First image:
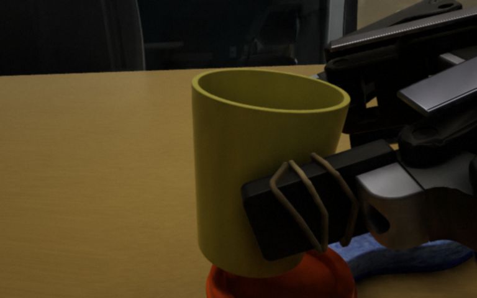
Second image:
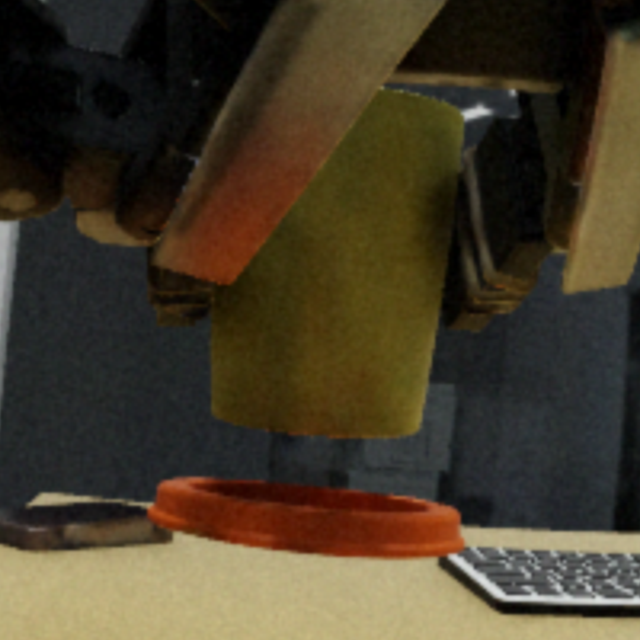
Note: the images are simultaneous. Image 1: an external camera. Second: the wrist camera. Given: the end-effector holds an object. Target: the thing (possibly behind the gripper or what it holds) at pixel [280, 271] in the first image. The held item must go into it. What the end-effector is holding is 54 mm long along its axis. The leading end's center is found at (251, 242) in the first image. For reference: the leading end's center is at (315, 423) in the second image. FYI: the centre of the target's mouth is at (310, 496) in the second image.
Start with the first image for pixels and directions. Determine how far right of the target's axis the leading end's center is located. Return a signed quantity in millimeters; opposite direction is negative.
-10.0
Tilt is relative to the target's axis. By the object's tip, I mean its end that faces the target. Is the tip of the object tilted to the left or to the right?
The tip is tilted to the left.
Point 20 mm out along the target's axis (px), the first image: (281, 222)
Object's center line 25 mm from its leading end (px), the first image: (259, 176)
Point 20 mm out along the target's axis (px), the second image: (321, 374)
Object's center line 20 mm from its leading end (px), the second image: (324, 307)
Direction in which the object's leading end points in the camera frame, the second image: [-0.07, 1.00, 0.02]
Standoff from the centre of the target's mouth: 11.9 mm
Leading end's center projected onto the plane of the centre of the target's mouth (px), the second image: (308, 491)
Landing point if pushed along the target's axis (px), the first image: (251, 271)
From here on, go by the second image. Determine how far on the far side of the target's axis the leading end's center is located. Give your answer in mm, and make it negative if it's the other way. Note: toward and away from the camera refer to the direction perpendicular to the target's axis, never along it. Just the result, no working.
10.0
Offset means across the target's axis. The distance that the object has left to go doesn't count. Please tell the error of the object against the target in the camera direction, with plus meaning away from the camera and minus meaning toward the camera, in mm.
+10.0 mm
